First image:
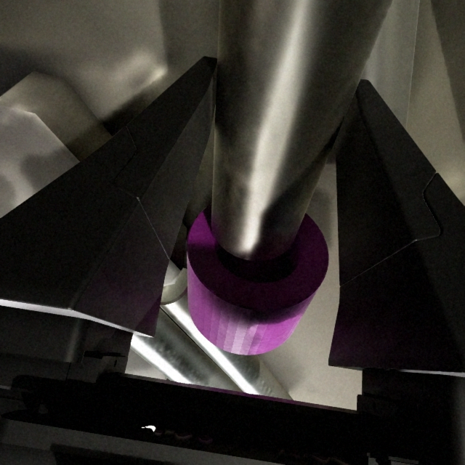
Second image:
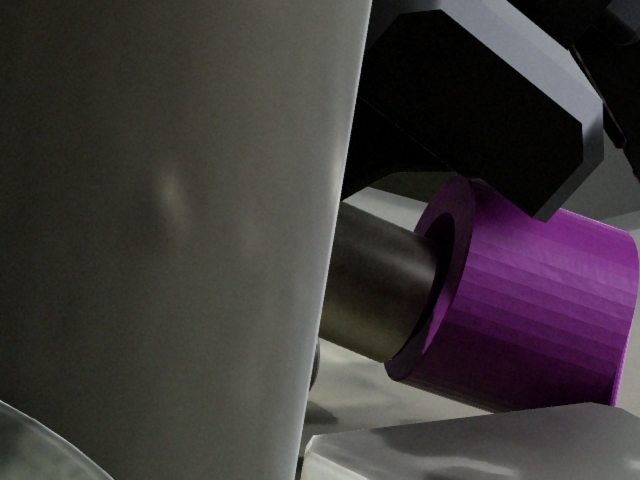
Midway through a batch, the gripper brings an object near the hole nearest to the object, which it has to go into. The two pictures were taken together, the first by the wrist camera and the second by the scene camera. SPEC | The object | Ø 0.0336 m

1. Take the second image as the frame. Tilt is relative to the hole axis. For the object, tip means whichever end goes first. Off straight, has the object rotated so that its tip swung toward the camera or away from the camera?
Away from the camera
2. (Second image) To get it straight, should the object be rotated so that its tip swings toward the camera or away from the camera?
Toward the camera
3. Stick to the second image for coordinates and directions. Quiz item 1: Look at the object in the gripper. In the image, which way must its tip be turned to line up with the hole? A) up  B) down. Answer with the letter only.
A
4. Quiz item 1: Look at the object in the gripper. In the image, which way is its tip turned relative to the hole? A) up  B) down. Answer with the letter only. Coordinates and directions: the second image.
B
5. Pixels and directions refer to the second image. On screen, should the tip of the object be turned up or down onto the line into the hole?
up
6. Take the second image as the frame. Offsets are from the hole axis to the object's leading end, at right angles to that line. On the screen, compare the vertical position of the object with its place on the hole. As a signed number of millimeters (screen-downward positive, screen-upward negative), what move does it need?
-8 mm
